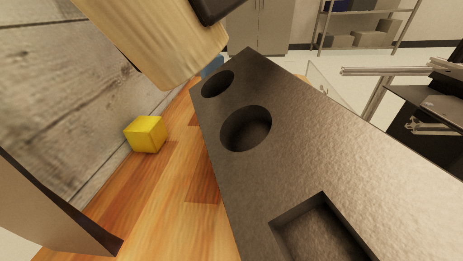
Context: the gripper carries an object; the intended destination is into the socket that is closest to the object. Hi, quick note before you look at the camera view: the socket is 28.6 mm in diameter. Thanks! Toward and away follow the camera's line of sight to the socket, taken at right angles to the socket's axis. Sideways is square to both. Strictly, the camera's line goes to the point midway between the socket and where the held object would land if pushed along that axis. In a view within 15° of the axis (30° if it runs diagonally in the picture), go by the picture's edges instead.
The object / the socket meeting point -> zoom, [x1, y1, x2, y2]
[70, 0, 320, 250]
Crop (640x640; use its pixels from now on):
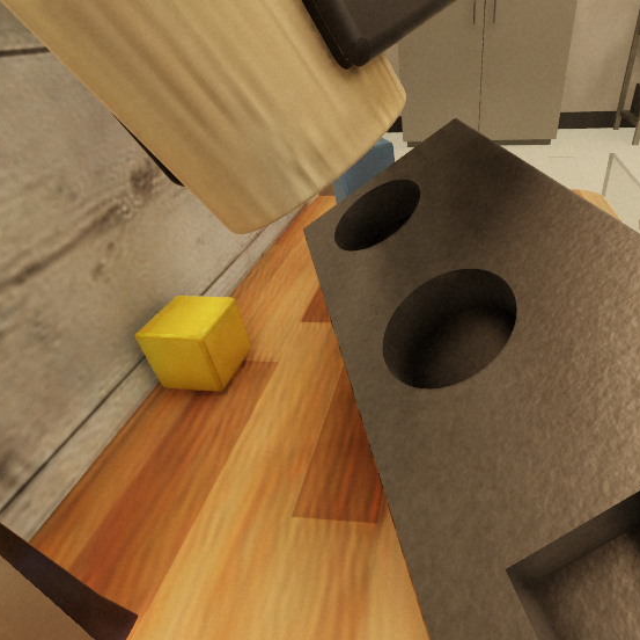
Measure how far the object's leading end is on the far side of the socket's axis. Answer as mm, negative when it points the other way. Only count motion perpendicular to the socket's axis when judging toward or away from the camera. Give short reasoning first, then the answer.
Leading end at (316, 162), socket at (445, 324)
Gap along the axis ≈ 39.8 mm
Pushed straight in, it lands at (444, 335)
Its miss has a component of 9.1 px nearer to the camera
Scale that way ≈ 3.68 px/mm
Offset = 9.1 / 3.68 = 2.5 mm
Final answer: -2.5
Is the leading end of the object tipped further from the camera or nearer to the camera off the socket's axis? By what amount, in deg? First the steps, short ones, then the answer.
If it were straight, the object would be seen about 71° from end-on
It's seen about 79° from end-on
Its tail end leans 79 - 71 = 8° further from the camera, so its leading end points nearer to the camera
Final answer: Nearer, 8°
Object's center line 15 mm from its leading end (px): (225, 41)
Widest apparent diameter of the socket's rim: 146 px
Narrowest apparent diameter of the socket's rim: 104 px
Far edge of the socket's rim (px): (417, 287)
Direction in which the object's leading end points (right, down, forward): [0.52, 0.63, 0.58]
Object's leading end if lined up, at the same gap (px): (320, 149)
